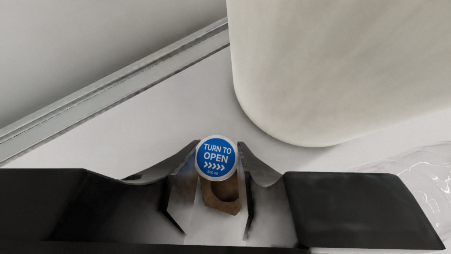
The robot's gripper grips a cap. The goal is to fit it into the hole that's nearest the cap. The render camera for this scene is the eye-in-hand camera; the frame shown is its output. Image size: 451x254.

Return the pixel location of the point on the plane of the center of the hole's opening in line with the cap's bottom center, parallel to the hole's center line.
x=220, y=165
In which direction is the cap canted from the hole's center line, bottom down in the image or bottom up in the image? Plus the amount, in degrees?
3° up
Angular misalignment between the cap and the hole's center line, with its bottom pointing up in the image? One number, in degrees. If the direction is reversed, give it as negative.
3
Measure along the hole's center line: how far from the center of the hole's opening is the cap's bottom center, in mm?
Hard to tell from nearly end-on: roughly 20 to 38 mm. A look from the side would help.
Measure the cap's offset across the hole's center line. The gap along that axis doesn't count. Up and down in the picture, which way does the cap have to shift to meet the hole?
Down
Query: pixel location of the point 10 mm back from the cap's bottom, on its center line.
x=216, y=158
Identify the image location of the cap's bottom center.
x=217, y=159
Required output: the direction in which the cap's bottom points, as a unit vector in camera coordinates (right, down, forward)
[0.03, 0.26, 0.96]
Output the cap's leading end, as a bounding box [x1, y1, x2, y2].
[197, 139, 238, 181]
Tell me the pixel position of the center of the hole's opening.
x=227, y=183
